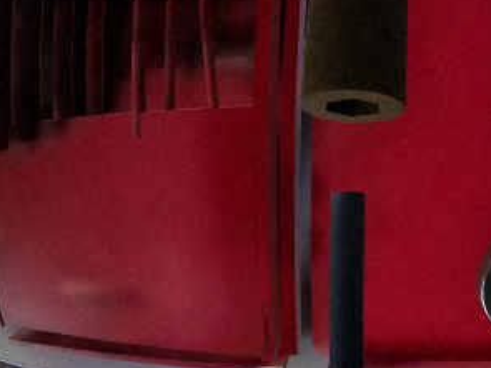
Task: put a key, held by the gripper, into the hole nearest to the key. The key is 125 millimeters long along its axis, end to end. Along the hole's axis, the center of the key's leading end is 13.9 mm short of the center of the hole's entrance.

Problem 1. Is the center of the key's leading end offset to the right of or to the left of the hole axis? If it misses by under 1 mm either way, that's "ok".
ok
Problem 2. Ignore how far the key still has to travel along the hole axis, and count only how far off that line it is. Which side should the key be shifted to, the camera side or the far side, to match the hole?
The camera side, 2 mm.
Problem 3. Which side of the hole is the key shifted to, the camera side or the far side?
The far side, 2 mm.
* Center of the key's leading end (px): (348, 193)
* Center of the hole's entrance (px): (352, 108)
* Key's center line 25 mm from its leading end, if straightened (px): (344, 349)
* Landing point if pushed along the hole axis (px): (351, 111)
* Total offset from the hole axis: 2 mm
